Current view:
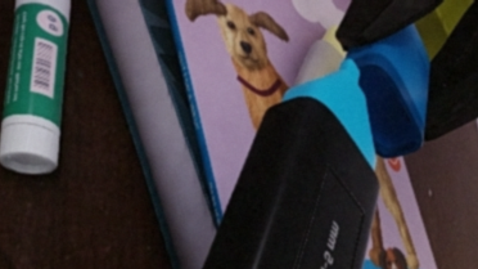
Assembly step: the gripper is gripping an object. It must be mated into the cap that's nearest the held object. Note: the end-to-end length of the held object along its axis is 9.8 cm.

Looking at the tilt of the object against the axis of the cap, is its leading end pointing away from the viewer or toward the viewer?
Toward
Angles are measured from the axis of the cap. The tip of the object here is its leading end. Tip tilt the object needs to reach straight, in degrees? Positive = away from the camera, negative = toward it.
+6°
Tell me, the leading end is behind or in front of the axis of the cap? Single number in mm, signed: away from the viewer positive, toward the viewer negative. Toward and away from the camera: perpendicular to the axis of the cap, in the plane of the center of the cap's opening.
-14.2
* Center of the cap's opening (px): [380, 115]
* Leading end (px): [351, 65]
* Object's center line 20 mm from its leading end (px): [330, 133]
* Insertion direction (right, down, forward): [0.29, -0.76, 0.58]
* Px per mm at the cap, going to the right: 4.3
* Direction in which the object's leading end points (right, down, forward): [0.29, -0.81, 0.51]
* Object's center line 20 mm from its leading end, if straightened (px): [332, 126]
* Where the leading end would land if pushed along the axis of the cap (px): [355, 53]
